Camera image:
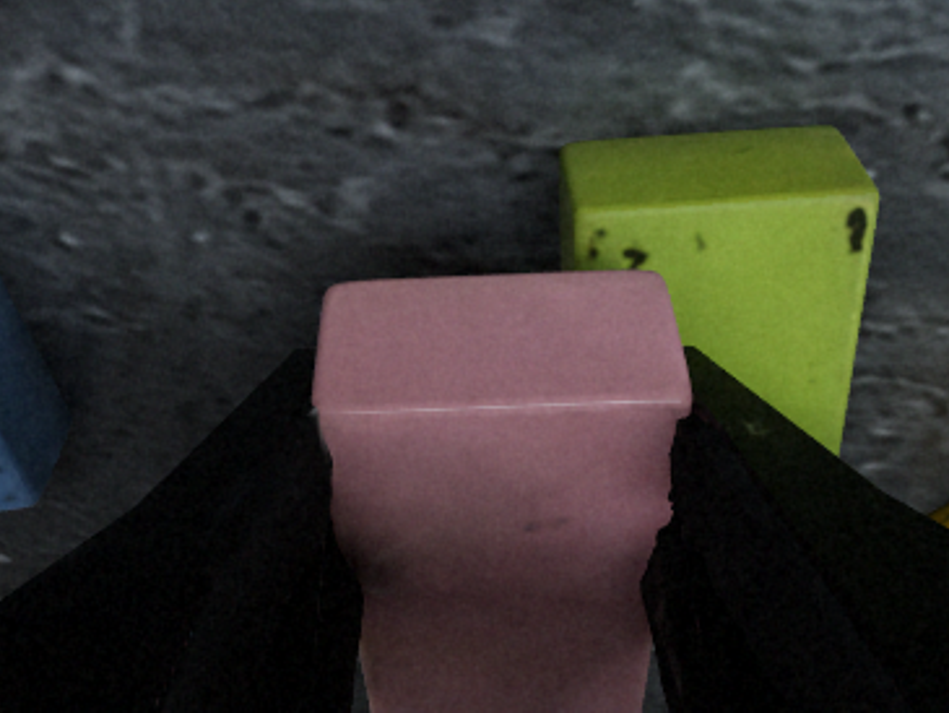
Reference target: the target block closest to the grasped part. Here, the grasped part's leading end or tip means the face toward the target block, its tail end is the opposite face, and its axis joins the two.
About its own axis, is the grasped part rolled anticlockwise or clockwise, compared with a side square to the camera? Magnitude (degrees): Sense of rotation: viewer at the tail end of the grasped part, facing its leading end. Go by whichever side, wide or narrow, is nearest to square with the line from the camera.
1° clockwise
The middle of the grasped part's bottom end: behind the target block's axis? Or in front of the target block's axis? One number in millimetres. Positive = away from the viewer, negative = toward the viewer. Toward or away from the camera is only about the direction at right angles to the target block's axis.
-5.0
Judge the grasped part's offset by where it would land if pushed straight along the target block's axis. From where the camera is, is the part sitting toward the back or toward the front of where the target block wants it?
front
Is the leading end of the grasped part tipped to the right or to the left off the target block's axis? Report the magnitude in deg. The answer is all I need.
1° right
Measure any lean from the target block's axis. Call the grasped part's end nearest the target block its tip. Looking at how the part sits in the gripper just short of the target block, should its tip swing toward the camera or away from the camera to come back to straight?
Its tip should swing 9° away from the camera.
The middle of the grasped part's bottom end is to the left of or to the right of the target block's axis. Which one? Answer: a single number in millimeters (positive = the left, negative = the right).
23.3
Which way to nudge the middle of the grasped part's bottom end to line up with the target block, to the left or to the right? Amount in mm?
23.3 mm right
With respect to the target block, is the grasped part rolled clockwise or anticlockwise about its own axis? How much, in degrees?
2° clockwise
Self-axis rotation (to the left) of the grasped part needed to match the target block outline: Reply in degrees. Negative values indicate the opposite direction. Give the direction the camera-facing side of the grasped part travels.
2
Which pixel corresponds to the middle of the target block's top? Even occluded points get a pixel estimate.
(712, 437)
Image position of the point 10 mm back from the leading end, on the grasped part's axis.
(503, 566)
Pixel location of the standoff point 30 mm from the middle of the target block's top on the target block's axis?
(787, 682)
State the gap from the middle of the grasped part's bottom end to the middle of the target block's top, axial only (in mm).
6.4
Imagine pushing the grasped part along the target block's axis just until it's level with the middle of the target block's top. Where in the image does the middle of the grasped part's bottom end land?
(496, 437)
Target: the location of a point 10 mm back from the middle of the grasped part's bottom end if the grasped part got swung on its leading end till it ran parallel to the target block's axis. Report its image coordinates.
(503, 557)
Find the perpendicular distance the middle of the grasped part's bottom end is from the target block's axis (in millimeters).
23.9
